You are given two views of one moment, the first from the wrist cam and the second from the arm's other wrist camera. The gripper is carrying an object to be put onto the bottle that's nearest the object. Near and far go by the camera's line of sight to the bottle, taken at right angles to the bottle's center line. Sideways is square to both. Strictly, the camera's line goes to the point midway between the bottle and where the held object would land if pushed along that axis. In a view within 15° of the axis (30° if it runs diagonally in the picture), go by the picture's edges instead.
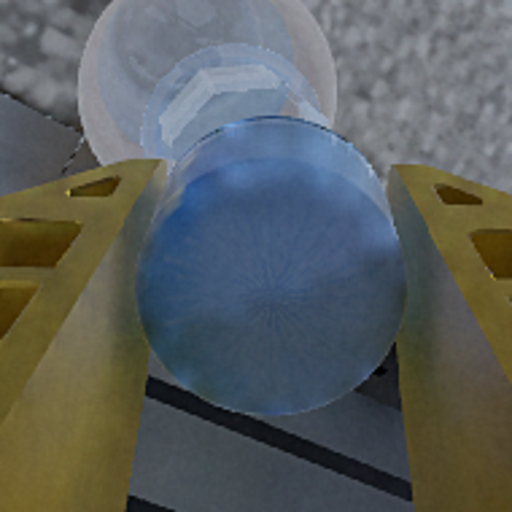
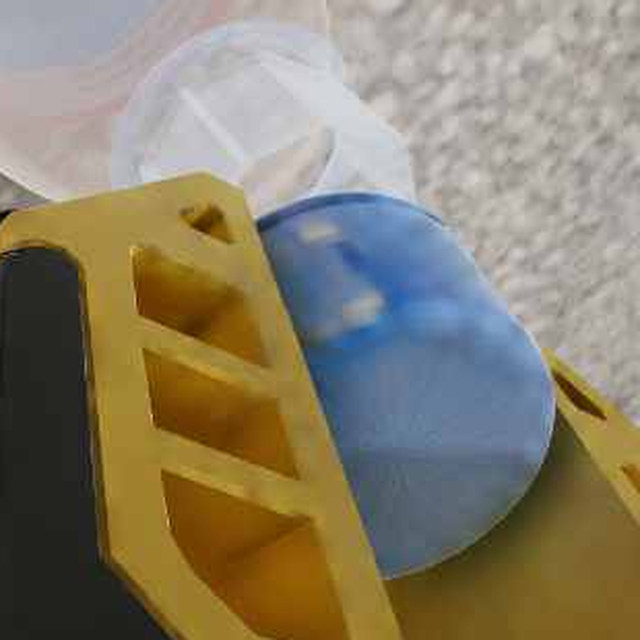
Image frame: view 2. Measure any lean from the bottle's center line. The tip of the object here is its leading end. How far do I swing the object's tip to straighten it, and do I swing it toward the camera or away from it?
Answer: 10°, toward the camera
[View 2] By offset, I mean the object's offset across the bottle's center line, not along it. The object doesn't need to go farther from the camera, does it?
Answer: No, it doesn't.
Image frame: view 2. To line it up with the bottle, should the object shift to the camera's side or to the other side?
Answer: the camera's side
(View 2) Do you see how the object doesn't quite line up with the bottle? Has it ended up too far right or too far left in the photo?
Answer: It's ended up too far left.
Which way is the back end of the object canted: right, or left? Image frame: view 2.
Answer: It's canted left.
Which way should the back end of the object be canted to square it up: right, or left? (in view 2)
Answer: It should be canted right.
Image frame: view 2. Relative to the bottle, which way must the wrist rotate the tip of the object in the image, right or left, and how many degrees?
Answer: Left, 6 degrees
